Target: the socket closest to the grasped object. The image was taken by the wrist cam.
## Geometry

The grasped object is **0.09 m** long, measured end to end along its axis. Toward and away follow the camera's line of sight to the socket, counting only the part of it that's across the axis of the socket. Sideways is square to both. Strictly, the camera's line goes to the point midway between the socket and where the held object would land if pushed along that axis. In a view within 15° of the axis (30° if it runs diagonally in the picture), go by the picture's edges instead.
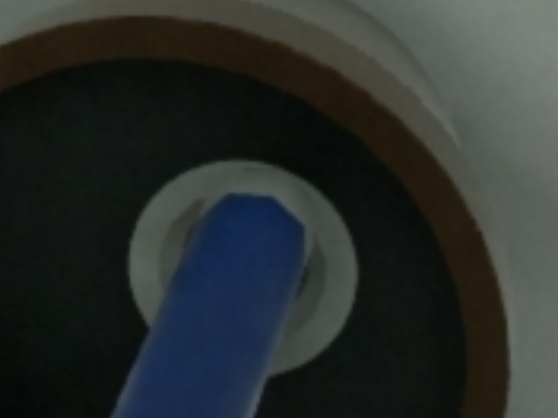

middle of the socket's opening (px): [241, 270]
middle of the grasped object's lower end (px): [265, 207]
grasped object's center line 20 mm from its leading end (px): [223, 313]
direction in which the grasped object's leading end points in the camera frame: [0.25, -0.48, 0.84]
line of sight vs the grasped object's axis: 30°
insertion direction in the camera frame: [0.21, -0.32, 0.93]
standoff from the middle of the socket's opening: 1.3 mm
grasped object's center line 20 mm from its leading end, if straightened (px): [234, 276]
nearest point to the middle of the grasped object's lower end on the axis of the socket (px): [239, 275]
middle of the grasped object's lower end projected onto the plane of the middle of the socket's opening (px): [267, 202]
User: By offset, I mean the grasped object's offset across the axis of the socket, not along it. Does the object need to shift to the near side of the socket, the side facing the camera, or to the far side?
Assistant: far
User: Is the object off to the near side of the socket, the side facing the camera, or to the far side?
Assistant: near
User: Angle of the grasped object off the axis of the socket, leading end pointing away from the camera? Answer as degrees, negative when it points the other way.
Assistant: -11
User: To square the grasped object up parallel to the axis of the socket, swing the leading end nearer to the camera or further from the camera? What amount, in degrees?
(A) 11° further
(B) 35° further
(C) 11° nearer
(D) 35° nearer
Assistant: A
